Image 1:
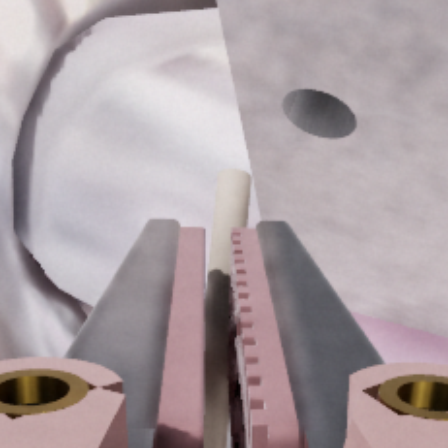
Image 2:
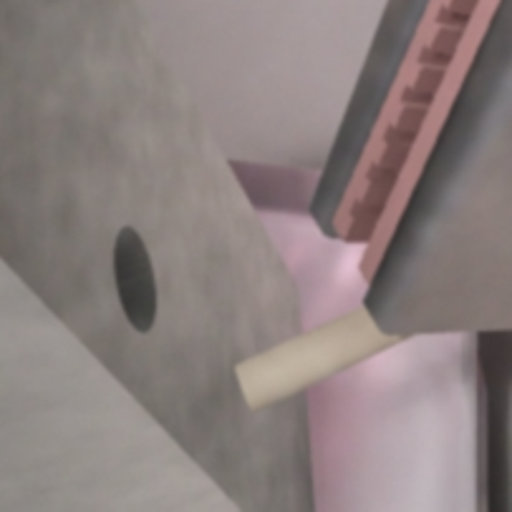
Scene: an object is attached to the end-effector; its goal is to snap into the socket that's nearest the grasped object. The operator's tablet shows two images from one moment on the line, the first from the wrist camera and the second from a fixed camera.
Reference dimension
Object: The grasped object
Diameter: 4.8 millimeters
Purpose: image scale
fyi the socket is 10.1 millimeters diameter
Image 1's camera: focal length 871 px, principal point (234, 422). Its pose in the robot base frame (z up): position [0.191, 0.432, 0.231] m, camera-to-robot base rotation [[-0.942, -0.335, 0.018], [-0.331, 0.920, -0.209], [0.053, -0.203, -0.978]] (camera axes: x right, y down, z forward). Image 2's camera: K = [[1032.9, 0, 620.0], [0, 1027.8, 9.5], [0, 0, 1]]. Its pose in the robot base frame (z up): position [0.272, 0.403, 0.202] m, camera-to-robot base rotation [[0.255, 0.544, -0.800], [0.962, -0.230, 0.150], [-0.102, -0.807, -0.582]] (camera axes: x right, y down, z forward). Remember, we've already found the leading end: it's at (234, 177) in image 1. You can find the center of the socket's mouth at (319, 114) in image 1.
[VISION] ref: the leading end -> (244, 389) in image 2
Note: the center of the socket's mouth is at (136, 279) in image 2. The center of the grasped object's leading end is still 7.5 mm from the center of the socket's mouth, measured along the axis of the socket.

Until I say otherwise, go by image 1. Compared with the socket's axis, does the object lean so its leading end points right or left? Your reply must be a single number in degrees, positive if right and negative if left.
-14
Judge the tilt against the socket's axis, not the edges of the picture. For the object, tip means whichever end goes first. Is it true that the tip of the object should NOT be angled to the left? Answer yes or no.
yes
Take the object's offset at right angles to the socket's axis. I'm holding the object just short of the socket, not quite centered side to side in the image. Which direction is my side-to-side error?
Leftward.
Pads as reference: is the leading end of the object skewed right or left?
right
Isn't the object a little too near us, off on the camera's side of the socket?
No
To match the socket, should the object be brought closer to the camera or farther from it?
Closer
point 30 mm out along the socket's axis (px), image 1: (243, 321)
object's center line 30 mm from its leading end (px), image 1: (214, 386)
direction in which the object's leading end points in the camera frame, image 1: [0.09, -0.98, 0.20]
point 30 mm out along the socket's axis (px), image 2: (449, 197)
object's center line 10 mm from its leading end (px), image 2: (346, 340)
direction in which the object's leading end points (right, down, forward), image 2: [-0.87, 0.35, -0.35]
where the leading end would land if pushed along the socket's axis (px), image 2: (162, 412)
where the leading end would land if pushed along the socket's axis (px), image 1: (252, 131)
